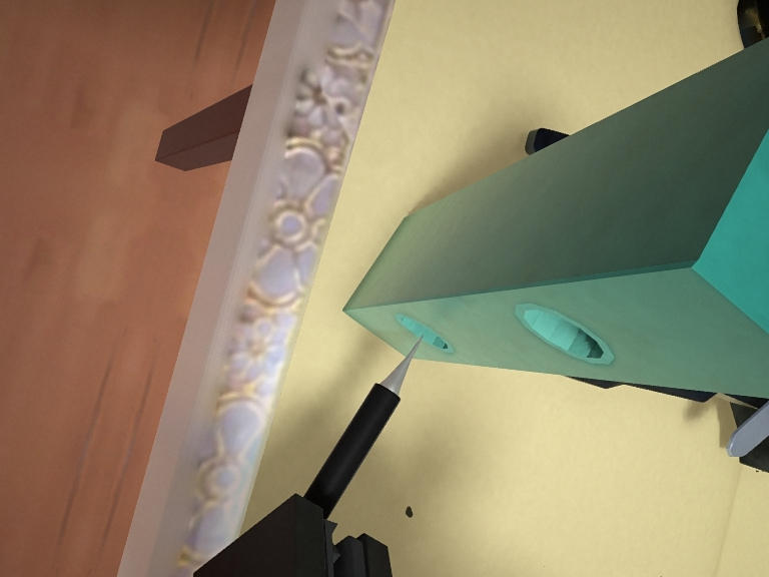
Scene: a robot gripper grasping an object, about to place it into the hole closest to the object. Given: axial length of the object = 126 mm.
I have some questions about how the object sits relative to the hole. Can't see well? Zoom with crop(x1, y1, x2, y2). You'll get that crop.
crop(340, 270, 520, 450)
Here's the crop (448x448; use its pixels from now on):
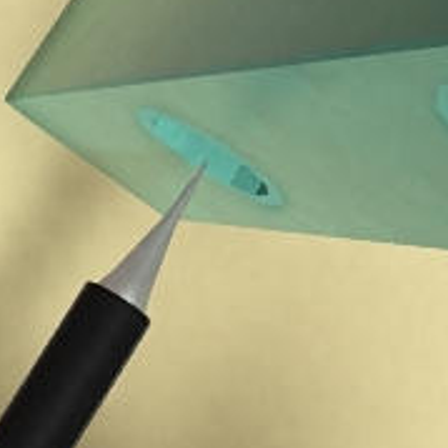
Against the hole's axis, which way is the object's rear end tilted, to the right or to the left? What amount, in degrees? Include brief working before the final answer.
Leading end at (208, 159)
20 mm back along its center line: (81, 362)
If it were straight, that would be at (80, 361)
The difference has a component of 1.4 px to the right
At about 12.27 px/mm, that's 1.4 / 12.27 = 0.1 mm
Its rear end leans asin(0.1 / 20) = 0° that way
Answer: 0°
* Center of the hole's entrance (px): (209, 157)
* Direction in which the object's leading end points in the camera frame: [0.53, -0.81, 0.23]
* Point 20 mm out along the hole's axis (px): (83, 354)
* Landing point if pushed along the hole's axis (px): (213, 151)
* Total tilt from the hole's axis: 0°
